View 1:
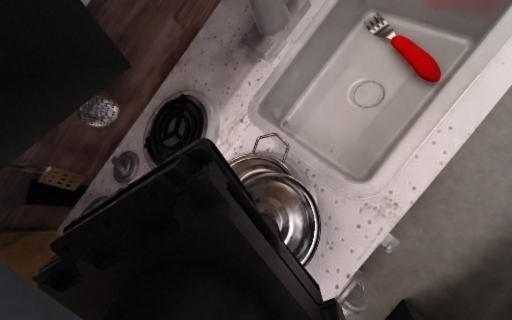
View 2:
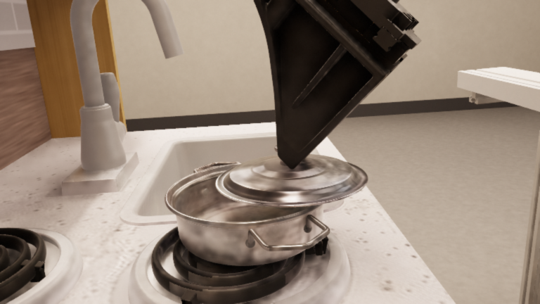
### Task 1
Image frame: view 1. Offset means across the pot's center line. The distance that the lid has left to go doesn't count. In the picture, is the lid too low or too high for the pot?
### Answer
It's too low in the picture.

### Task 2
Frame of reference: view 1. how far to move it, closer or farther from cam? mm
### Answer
farther, 21.2 mm

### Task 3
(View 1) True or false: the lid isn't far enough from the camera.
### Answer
True
